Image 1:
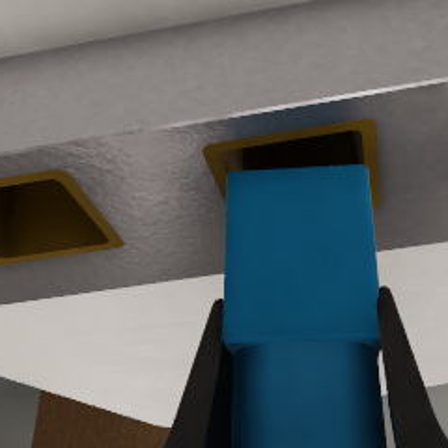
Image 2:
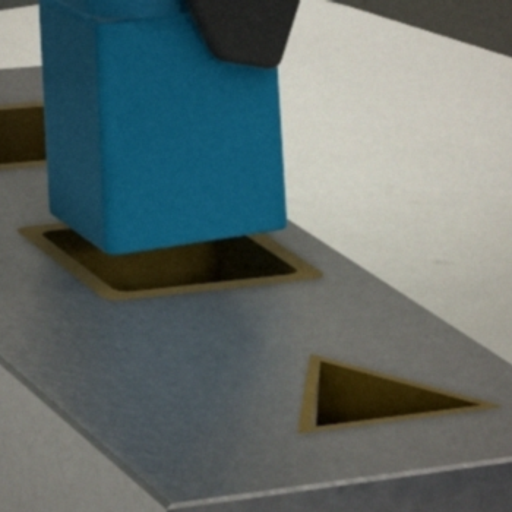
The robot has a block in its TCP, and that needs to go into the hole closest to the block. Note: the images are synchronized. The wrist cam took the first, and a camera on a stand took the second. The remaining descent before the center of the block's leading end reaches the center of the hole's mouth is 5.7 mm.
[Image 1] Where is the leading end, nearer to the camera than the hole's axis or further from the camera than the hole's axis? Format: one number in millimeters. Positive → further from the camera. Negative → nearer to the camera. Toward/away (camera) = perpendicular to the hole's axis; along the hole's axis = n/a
0

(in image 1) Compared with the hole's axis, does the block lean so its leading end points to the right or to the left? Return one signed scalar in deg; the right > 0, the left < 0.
4

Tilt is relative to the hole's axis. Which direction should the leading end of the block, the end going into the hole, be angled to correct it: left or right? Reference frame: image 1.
left

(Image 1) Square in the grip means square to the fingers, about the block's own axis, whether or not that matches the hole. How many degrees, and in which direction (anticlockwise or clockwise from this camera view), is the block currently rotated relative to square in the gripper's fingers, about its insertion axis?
6°, clockwise

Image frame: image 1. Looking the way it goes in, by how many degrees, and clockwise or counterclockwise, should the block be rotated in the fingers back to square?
It should be rotated 6° counterclockwise back to square.

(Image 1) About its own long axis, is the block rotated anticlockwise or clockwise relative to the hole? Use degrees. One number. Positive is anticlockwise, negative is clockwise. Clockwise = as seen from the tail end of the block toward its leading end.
-4

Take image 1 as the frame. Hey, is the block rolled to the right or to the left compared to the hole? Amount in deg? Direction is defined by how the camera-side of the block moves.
Right, 4 deg
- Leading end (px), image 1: [300, 200]
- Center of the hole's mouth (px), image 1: [298, 180]
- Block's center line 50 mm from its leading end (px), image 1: [308, 417]
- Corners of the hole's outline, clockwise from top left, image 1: [217, 152], [361, 128], [367, 204], [246, 222]
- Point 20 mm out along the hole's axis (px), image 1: [306, 250]
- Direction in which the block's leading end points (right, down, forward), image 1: [-0.01, -0.84, 0.54]
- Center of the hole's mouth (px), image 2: [168, 252]
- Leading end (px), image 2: [166, 220]
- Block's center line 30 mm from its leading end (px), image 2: [157, 47]
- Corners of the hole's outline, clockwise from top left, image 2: [38, 231], [215, 214], [301, 273], [117, 292]
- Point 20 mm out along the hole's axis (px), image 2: [173, 139]
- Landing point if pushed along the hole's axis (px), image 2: [165, 252]
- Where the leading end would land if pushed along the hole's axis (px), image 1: [297, 181]

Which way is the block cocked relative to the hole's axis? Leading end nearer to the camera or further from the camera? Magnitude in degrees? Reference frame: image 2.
Nearer, 2 deg

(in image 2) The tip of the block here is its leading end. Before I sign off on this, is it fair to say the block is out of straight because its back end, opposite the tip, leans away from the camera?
Yes

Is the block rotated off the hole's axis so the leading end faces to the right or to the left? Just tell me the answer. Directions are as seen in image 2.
Right

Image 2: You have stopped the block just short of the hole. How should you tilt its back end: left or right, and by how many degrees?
Right, 5°
